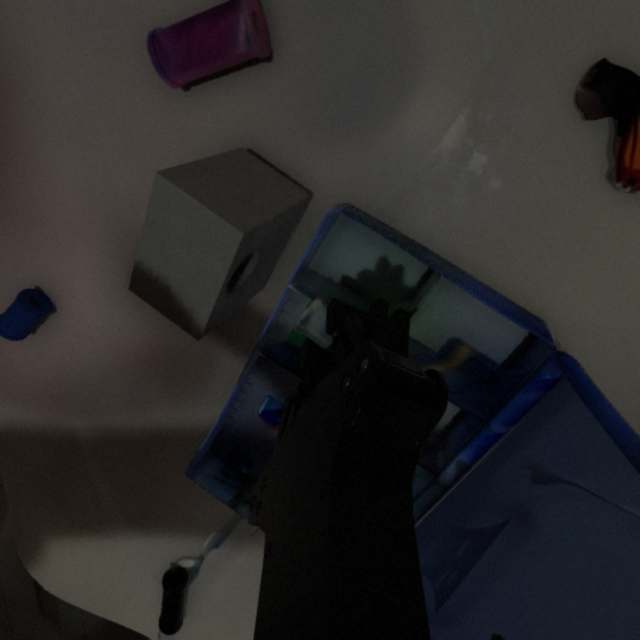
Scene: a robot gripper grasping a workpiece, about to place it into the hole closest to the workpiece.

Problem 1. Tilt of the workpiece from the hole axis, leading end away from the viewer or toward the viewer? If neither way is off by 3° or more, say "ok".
ok
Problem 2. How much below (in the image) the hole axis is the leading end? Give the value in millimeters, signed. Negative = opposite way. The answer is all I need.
-1.7
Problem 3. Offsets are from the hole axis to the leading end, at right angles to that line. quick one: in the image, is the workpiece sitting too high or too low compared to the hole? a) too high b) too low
a
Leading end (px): x=306, y=312
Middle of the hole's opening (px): x=243, y=272
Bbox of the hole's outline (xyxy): [226, 250, 259, 293]
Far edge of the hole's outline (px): x=249, y=276
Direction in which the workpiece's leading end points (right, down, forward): [-0.82, -0.57, 0.06]
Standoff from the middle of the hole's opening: 33.6 mm
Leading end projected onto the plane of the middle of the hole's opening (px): x=247, y=270
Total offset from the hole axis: 3.8 mm
